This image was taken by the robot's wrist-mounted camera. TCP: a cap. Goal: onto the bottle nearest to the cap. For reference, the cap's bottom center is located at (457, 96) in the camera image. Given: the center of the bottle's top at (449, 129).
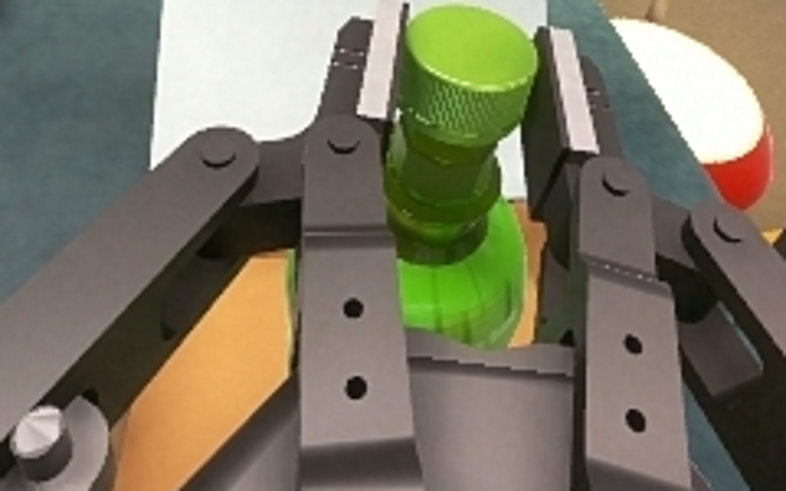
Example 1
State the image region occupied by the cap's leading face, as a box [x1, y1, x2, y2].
[392, 53, 522, 146]
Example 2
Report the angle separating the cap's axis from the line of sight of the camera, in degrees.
49
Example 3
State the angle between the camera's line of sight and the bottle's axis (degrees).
45
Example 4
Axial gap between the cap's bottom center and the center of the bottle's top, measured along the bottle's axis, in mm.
12.6 mm
